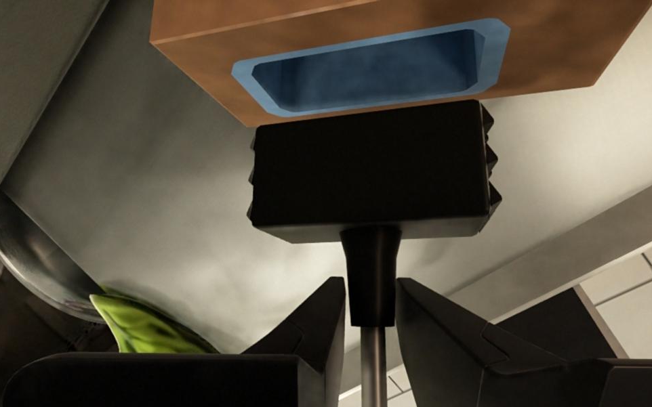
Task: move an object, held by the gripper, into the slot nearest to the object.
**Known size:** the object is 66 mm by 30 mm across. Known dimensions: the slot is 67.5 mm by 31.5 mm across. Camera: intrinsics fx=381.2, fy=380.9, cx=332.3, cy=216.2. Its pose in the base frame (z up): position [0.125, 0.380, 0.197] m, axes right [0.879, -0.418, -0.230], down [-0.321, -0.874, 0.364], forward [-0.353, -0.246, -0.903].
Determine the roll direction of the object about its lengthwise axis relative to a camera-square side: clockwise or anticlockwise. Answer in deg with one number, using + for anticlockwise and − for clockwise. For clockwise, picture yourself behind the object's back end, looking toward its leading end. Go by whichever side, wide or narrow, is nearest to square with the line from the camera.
+8.6
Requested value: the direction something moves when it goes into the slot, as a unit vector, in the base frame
[0.25, 0.80, -0.54]
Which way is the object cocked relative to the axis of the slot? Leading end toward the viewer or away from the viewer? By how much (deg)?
Away, 1.2°
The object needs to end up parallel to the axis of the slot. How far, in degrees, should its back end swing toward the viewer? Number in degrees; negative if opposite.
-1.2
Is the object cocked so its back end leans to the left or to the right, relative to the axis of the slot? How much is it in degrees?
Right, 0.6°
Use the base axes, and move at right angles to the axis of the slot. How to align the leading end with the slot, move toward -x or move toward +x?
-x
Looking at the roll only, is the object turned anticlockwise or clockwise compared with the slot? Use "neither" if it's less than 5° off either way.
neither
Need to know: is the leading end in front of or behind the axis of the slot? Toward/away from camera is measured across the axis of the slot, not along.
In front
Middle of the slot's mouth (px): (365, 78)
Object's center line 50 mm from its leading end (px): (372, 306)
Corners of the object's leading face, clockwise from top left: (251, 123), (484, 94), (472, 143), (289, 161)
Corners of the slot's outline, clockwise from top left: (243, 66), (487, 25), (476, 89), (284, 113)
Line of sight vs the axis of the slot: 58.5°
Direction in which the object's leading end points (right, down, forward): [0.00, -0.97, 0.22]
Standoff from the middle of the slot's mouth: 1.9 cm
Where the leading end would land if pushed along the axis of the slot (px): (367, 75)
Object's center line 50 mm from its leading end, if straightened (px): (370, 306)
